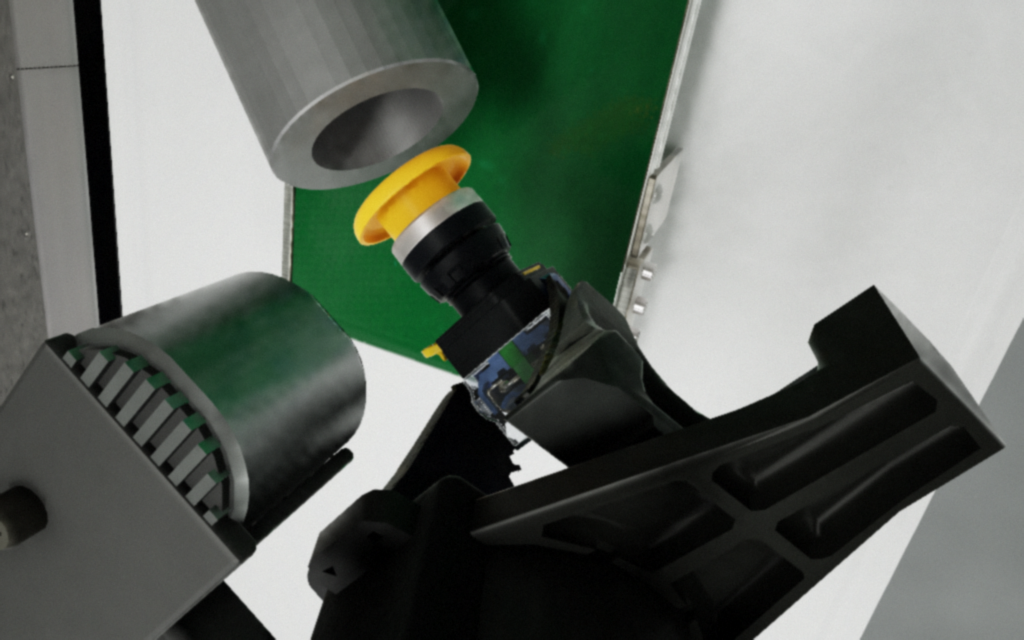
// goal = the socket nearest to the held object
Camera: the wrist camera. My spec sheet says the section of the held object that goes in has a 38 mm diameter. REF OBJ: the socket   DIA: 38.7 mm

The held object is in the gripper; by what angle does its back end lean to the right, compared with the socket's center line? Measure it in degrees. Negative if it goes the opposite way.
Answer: 13
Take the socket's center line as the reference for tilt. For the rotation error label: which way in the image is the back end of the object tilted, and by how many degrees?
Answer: Right, 13°
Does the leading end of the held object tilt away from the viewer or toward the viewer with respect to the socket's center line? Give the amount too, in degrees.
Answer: Toward, 3°
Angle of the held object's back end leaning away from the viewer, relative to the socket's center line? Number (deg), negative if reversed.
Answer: 3
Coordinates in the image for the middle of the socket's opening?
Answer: (379, 131)
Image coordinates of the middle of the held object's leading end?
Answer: (403, 184)
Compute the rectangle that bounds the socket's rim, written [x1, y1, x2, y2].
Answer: [311, 88, 443, 170]
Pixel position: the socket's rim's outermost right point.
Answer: (442, 102)
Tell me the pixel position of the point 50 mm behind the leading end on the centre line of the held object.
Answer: (518, 328)
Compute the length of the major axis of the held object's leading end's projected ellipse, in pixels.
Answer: 130 px
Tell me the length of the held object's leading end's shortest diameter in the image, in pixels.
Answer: 39 px
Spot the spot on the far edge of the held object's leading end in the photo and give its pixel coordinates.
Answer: (411, 201)
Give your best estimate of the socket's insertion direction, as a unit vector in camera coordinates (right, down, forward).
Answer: [-0.44, -0.89, 0.14]
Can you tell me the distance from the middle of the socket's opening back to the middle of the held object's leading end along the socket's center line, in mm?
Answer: 16.7 mm
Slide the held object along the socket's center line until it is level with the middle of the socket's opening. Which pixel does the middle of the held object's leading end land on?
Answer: (378, 132)
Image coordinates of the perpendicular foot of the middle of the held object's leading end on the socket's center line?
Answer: (404, 184)
